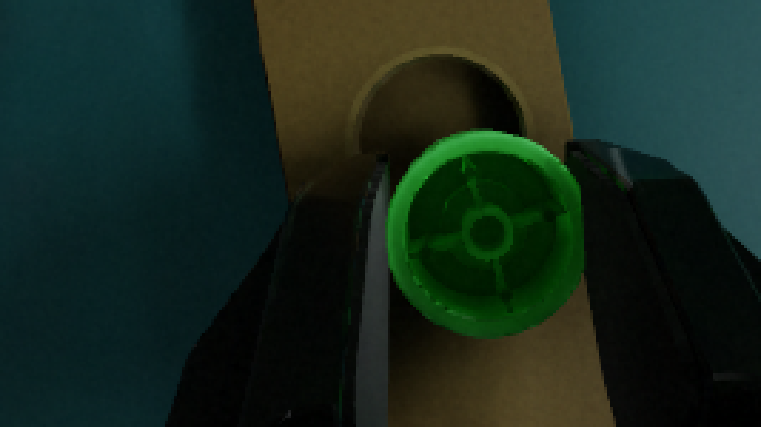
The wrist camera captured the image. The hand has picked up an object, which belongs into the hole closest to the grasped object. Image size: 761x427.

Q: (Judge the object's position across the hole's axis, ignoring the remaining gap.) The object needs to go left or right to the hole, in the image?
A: Left
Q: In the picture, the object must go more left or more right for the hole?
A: More left
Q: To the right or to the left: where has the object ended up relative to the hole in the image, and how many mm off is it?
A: To the right, 6 mm
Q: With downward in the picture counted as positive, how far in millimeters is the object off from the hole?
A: +11 mm
